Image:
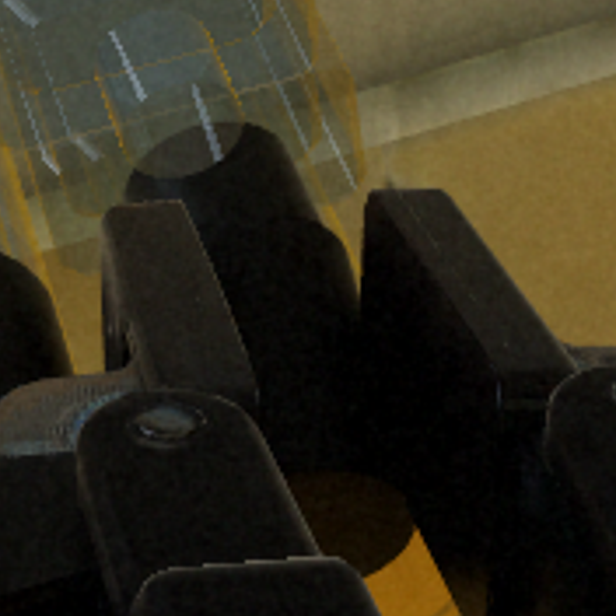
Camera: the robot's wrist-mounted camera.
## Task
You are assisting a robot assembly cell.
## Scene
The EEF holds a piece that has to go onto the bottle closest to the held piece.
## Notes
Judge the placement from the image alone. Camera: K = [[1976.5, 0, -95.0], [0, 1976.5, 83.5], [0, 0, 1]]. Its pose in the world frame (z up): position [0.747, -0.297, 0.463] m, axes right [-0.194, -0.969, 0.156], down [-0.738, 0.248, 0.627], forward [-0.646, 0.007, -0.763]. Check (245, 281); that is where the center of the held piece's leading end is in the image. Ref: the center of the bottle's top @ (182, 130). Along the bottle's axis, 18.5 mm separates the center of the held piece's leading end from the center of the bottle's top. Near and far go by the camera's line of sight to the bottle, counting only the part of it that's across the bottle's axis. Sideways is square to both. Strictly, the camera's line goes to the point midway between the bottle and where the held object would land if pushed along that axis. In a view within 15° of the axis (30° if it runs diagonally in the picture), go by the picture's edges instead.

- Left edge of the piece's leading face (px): (145, 308)
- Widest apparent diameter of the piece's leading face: 211 px
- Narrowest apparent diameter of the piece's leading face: 131 px
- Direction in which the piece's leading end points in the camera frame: [-0.05, -0.70, 0.72]
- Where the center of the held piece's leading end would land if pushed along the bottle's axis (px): (192, 150)
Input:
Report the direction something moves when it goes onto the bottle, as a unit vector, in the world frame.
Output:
[0.00, 0.00, -1.00]
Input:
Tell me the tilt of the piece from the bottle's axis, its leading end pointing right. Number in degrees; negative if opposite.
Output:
8
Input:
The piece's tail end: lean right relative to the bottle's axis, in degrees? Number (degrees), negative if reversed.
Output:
-8
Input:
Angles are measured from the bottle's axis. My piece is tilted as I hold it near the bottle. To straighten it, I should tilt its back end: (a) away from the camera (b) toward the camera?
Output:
b
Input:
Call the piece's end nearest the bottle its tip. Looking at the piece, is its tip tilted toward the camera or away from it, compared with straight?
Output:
toward
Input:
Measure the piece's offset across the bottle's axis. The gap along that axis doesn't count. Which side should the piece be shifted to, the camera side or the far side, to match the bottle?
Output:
The camera side, 3.0 mm.
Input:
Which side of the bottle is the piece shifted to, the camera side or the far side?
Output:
The far side, 3.0 mm.
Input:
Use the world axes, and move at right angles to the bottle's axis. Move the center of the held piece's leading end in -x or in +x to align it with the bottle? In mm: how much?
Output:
+x, 3.0 mm
